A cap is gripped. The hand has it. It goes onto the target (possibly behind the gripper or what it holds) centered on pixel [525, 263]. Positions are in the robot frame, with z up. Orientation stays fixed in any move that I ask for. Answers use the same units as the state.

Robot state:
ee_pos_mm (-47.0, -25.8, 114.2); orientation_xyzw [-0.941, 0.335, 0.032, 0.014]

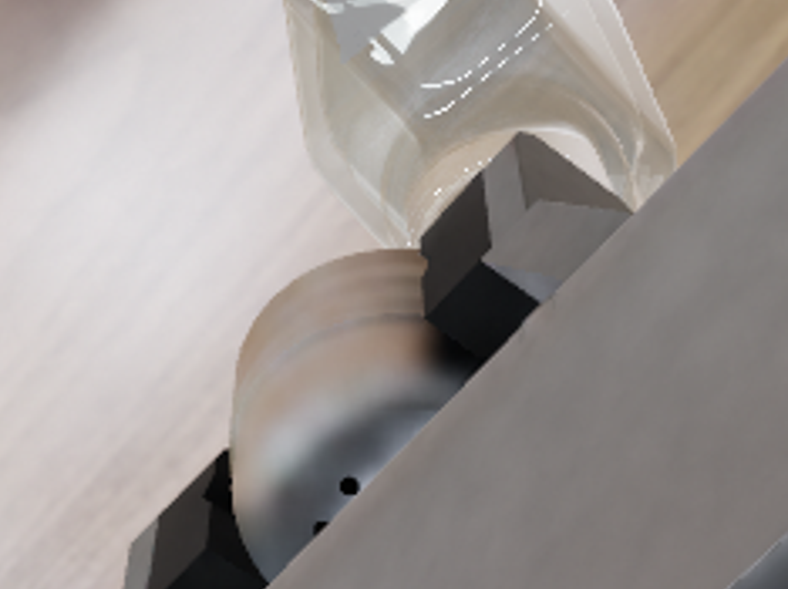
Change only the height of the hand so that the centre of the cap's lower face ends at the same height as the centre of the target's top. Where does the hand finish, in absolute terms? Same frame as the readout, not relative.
(-47.0, -25.8, 91.1)
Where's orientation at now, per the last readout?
[-0.941, 0.335, 0.032, 0.014]
